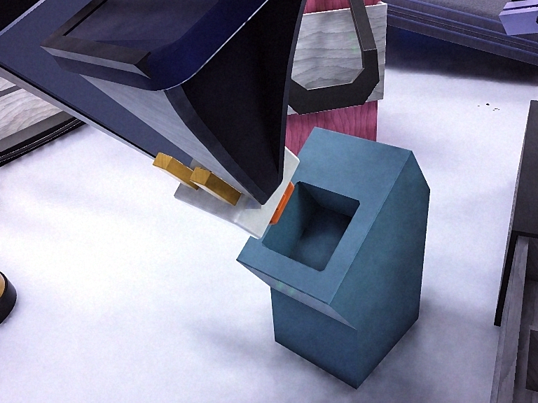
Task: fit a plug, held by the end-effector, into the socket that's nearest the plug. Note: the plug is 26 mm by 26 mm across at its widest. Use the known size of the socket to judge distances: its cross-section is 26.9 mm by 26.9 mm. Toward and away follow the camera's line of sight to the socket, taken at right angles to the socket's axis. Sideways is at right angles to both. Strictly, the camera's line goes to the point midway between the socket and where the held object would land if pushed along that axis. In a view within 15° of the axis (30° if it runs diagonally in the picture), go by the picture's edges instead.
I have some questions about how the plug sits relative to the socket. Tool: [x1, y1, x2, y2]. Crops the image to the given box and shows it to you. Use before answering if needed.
[170, 130, 390, 350]
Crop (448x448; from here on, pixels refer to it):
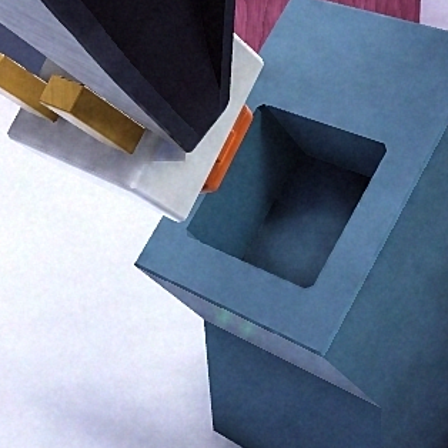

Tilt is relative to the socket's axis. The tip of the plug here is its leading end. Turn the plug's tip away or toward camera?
toward

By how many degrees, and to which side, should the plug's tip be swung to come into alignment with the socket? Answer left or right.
6 degrees, left

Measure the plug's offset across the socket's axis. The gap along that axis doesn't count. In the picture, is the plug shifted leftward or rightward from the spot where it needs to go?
It's shifted leftward.

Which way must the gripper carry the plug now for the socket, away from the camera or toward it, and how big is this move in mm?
Toward the camera, 4 mm.

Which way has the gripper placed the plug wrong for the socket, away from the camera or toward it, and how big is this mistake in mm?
Away from the camera, 4 mm.

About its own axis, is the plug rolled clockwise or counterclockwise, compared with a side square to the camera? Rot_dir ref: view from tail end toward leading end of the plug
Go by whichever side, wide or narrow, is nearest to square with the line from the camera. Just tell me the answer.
counterclockwise
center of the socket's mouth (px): x=283, y=191
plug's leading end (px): x=183, y=133
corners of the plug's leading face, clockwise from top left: x=155, y=69, x=261, y=106, x=213, y=203, x=109, y=159
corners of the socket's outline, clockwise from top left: x=259, y=102, x=389, y=145, x=310, y=291, x=182, y=234
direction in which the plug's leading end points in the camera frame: [0.49, 0.36, 0.79]
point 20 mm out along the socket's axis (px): x=231, y=133
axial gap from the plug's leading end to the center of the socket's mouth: 23 mm
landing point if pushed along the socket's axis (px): x=246, y=198
